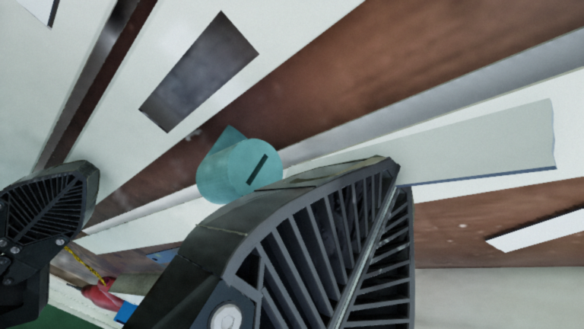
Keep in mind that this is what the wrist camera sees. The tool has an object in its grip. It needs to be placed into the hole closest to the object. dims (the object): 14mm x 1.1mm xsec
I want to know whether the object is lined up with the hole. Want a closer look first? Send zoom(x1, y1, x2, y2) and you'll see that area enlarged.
zoom(210, 130, 320, 240)
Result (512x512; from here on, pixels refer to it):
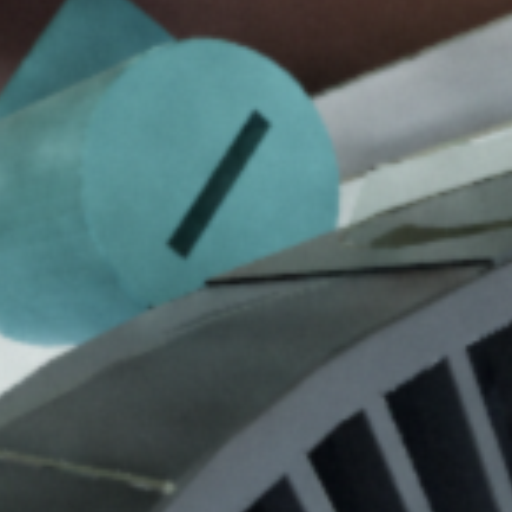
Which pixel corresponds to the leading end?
(342,250)
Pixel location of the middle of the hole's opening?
(220,182)
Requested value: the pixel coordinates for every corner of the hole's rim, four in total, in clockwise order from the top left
(254,108), (271,124), (185,260), (166,244)
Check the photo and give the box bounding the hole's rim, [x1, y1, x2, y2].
[166, 108, 271, 260]
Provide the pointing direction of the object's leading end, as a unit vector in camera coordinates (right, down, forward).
[-0.61, 0.17, 0.78]
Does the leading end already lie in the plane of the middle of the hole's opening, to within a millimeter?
No
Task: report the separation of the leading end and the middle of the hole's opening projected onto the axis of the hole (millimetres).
14 mm
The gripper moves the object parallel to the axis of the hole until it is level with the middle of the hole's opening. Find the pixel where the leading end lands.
(253,265)
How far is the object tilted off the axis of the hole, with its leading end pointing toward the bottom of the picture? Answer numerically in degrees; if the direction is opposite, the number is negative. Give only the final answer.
+1
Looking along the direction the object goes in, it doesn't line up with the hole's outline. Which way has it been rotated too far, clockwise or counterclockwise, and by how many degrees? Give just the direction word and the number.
counterclockwise 8
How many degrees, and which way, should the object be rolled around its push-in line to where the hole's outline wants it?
8° clockwise.
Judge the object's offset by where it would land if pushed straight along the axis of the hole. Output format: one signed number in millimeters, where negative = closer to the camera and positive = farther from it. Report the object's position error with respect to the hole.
2
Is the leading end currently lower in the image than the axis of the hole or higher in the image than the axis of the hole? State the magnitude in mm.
Lower, 8 mm
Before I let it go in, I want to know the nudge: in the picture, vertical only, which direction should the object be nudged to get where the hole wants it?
Up
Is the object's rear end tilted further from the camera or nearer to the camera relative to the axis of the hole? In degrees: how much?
Further, 2°
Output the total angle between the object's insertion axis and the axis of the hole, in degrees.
2°
